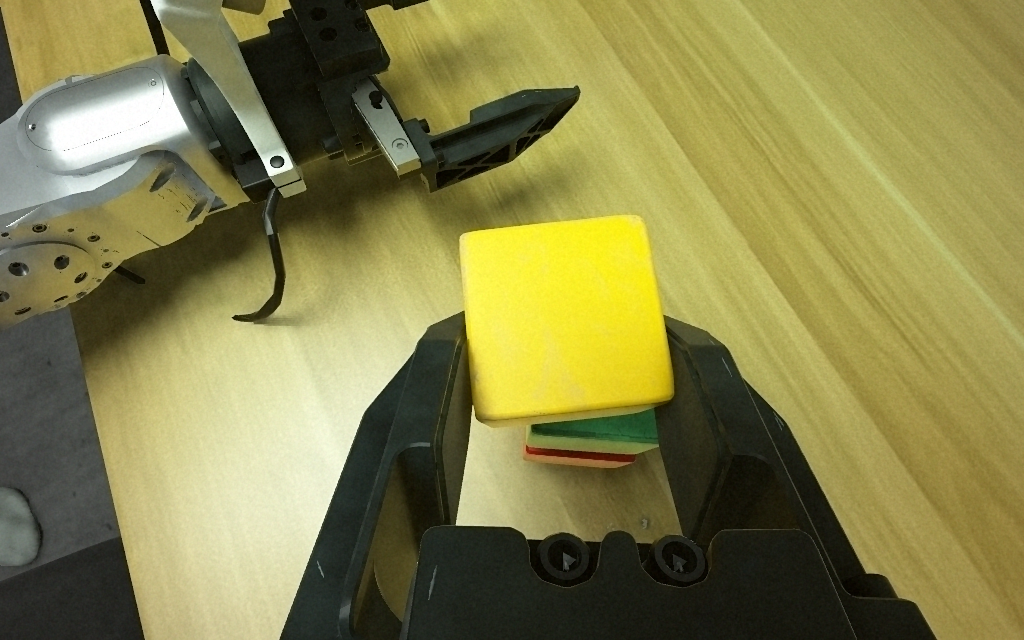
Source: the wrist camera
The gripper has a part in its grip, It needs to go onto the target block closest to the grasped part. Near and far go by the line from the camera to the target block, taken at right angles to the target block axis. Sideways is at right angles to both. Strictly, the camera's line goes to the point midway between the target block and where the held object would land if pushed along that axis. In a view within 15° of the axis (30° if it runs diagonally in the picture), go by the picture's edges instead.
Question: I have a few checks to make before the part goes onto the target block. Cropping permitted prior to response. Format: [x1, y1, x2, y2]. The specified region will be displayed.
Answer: [350, 170, 740, 560]
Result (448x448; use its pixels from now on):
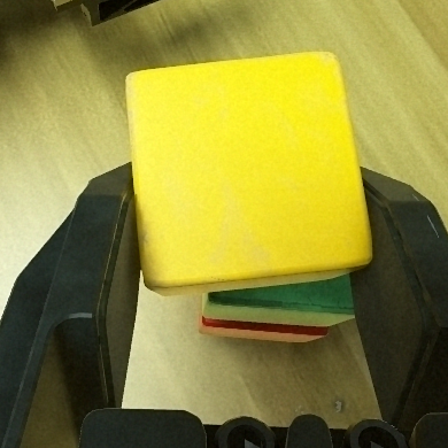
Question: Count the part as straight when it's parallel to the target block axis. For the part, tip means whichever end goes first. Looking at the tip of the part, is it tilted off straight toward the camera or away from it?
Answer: Away
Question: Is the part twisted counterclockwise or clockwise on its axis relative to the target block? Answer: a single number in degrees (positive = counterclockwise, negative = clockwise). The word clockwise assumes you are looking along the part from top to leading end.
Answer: +10
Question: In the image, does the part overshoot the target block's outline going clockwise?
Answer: No.
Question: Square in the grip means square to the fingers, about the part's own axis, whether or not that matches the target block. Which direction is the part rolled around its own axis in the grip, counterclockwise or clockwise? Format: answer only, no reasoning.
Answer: counterclockwise
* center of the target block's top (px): [288, 230]
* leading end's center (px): [235, 204]
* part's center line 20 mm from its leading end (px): [239, 187]
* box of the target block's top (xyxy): [206, 152, 369, 315]
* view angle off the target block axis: 17°
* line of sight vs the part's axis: 11°
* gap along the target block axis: 11.9 mm
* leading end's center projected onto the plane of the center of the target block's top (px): [231, 217]
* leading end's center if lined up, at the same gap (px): [297, 218]
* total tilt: 6°
